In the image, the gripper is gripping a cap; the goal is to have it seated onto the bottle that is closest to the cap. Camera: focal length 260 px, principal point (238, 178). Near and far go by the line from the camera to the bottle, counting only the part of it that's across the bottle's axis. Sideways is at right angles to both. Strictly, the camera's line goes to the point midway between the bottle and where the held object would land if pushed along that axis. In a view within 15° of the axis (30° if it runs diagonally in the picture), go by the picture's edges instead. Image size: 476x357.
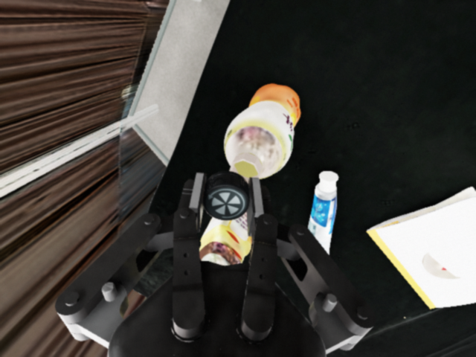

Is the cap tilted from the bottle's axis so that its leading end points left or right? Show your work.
Leading end at (226, 189)
10 mm back along its center line: (226, 198)
If it were straight, that would be at (222, 197)
The difference has a component of 3.8 px right
At about 1.47 px/mm, that's 3.8 / 1.47 = 2.6 mm
Its back end leans asin(2.6 / 10) = 15° that way, so its leading end points left
So: left

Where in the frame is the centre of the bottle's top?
(244, 173)

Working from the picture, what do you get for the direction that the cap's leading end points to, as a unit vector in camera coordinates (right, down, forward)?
[-0.01, -0.55, 0.84]

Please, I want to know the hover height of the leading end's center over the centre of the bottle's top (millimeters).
28.5 mm

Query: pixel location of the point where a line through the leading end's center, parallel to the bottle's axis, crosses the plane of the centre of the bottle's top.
(237, 170)
